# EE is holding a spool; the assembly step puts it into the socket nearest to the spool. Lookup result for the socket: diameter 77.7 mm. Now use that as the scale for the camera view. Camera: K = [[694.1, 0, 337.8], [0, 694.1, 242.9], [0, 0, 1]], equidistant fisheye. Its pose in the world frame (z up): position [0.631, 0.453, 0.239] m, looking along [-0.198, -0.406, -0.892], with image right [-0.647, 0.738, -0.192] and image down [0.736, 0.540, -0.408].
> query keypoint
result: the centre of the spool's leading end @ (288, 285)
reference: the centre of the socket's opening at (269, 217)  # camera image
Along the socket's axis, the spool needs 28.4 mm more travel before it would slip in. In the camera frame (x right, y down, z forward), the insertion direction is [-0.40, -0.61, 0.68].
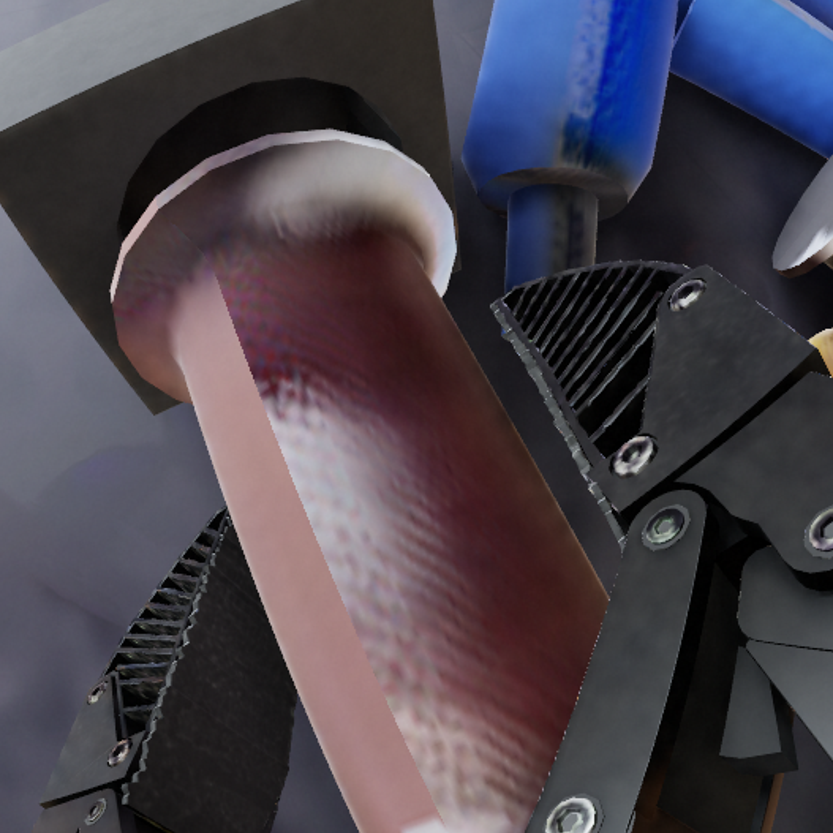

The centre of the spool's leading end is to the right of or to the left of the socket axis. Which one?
left
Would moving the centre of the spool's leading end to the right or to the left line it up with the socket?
right
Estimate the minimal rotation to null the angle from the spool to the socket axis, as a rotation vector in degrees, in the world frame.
[-3, 0, 4]
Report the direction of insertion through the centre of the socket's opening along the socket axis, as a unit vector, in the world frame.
[-0.32, -0.90, -0.28]
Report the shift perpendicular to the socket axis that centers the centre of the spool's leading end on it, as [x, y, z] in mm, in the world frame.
[-3.0, 2.8, -5.6]
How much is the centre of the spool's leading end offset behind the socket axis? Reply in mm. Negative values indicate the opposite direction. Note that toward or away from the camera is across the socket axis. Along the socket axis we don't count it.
-6
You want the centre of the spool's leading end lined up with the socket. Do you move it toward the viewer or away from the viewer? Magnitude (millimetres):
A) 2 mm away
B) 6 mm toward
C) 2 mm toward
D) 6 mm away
D
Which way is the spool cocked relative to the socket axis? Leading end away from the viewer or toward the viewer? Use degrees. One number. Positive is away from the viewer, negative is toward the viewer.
3
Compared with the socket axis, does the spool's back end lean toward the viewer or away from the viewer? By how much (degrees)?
3° toward
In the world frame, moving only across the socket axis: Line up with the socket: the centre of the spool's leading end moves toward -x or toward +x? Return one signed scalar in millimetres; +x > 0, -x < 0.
-3
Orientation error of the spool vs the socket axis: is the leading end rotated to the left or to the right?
right
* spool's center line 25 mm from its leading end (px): (324, 368)
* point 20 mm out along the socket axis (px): (298, 267)
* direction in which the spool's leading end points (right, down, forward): [-0.33, -0.61, 0.72]
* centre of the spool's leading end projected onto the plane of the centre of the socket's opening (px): (248, 210)
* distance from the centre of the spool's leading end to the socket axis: 7 mm
